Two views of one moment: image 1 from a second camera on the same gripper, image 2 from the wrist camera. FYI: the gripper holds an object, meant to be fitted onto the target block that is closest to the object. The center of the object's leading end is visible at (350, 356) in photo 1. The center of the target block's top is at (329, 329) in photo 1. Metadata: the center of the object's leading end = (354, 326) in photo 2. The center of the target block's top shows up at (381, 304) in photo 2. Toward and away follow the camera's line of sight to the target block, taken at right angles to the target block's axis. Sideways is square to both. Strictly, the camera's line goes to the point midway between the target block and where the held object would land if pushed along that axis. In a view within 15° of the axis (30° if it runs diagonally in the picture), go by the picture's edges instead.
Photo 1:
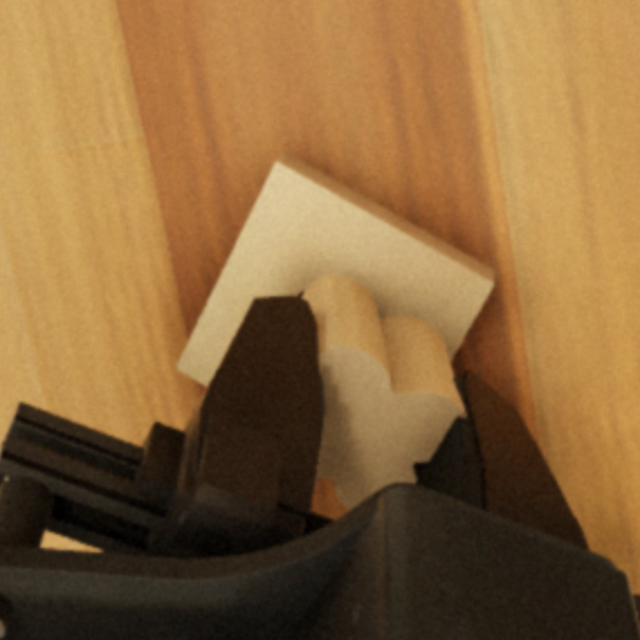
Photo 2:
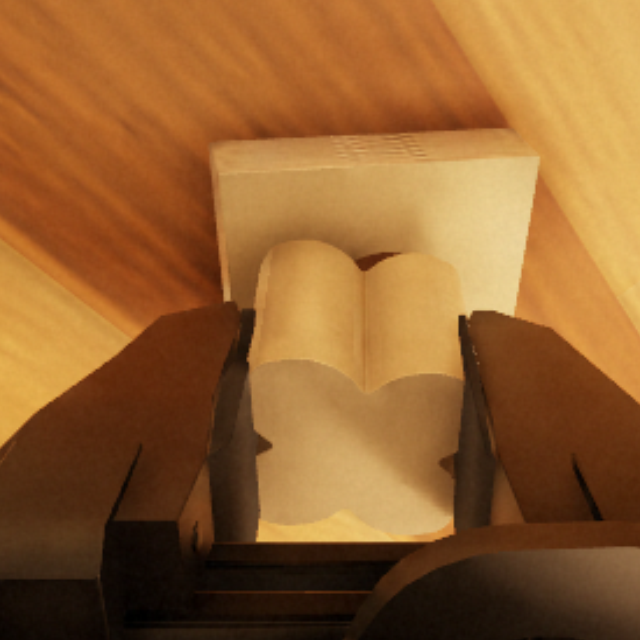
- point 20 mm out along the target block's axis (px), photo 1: (310, 365)
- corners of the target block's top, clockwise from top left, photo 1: (275, 160), (501, 279), (380, 487), (170, 375)
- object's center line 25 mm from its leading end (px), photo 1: (361, 432)
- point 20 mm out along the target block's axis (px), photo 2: (425, 393)
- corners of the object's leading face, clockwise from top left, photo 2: (262, 233), (469, 258), (434, 407), (250, 388)
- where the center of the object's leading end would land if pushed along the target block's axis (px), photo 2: (345, 304)
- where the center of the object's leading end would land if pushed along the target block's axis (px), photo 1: (354, 347)
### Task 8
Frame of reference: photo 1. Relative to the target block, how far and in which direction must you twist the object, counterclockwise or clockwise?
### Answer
Twist it 6.8° counterclockwise.
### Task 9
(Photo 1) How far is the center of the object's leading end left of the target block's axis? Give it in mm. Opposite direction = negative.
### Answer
-5.3
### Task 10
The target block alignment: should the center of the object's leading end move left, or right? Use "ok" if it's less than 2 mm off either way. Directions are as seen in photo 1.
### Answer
left
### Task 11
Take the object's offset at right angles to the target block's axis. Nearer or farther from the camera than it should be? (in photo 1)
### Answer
farther
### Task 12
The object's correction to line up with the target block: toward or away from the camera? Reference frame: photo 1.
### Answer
Toward
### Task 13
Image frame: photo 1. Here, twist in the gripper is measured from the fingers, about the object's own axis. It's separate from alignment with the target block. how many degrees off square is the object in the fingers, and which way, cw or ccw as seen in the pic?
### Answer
7.2° cw
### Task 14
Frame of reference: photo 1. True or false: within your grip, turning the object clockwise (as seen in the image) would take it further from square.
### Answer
True
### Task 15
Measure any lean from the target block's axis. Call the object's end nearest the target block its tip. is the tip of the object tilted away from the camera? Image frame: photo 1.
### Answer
no
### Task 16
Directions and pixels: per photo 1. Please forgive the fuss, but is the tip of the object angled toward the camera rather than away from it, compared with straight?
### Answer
Yes
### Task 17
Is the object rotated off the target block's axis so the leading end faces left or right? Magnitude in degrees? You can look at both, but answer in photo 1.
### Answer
left, 14.3 degrees
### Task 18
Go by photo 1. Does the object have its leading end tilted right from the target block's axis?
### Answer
no
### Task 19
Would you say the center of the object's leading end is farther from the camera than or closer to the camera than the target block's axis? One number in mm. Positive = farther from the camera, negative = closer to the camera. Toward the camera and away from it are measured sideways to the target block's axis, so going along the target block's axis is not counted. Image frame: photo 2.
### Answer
-2.7
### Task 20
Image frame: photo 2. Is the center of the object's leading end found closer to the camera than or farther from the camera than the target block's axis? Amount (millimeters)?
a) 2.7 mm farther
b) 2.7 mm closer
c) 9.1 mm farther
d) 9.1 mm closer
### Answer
b
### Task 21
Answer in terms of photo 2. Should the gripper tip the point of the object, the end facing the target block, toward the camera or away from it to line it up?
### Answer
Toward the camera
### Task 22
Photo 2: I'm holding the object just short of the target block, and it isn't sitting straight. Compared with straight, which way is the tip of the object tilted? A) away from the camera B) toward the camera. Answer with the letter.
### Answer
A
